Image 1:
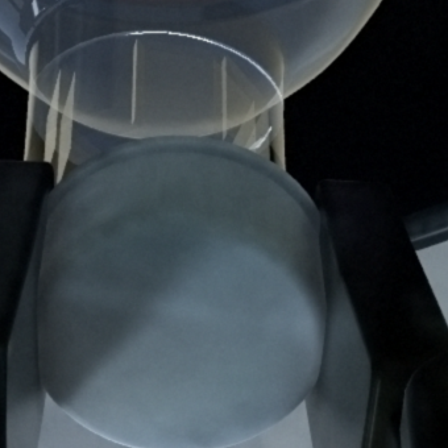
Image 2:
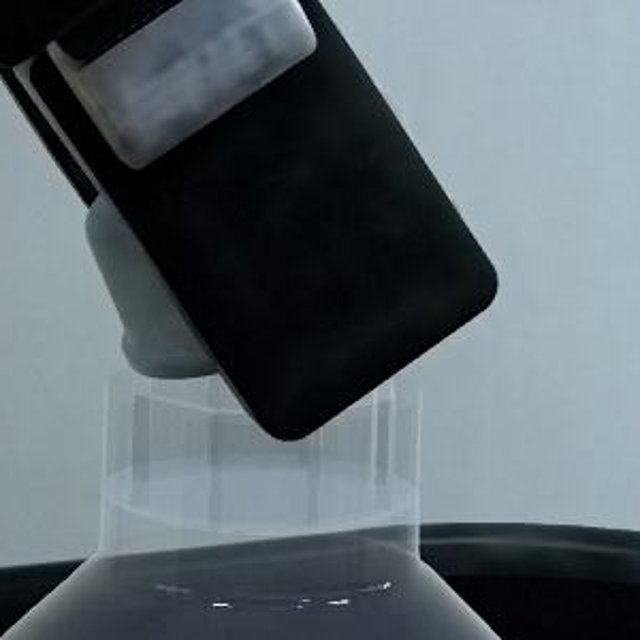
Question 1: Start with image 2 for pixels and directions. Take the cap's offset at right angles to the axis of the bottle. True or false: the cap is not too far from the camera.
False
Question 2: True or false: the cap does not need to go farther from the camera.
True
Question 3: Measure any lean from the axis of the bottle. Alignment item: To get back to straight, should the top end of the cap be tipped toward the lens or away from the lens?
The top end should be tipped 8° away from the lens.
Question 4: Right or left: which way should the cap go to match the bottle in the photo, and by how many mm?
Left, 2 mm
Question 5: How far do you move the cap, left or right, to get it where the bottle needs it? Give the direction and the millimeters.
2 mm left
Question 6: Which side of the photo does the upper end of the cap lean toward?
The left.
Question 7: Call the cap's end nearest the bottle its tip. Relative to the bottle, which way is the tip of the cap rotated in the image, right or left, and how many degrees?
Right, 25 degrees
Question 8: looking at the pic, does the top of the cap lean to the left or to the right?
left
